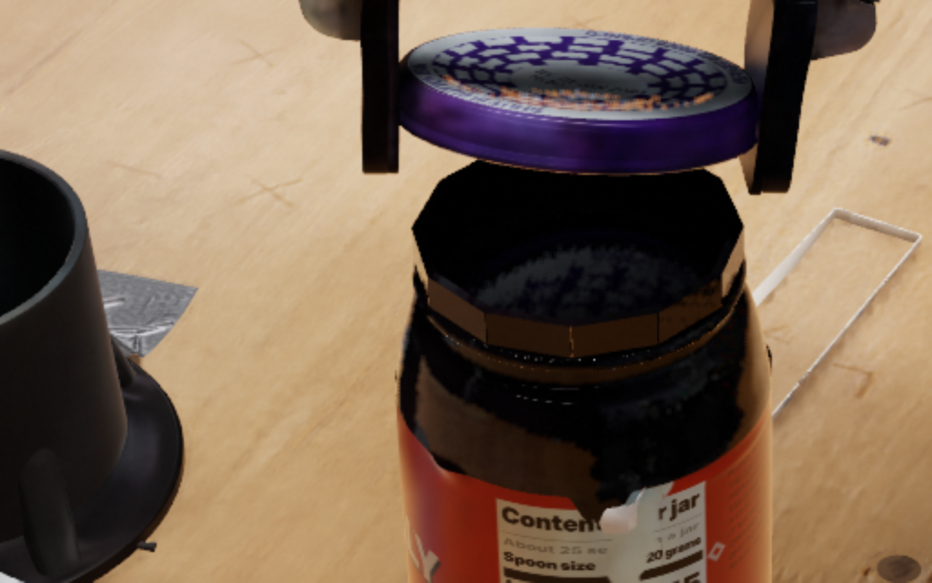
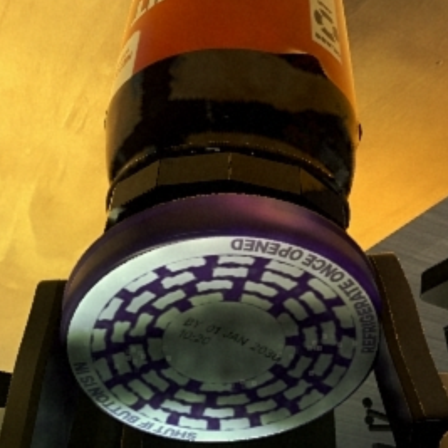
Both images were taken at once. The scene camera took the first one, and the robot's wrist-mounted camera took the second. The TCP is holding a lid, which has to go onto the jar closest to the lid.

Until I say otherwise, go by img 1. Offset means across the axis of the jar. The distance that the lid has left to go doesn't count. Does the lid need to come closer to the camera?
Yes.
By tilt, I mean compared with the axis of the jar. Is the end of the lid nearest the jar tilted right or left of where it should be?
left
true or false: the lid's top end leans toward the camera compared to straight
false
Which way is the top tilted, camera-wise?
Away from the camera.
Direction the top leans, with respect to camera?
Away from the camera.
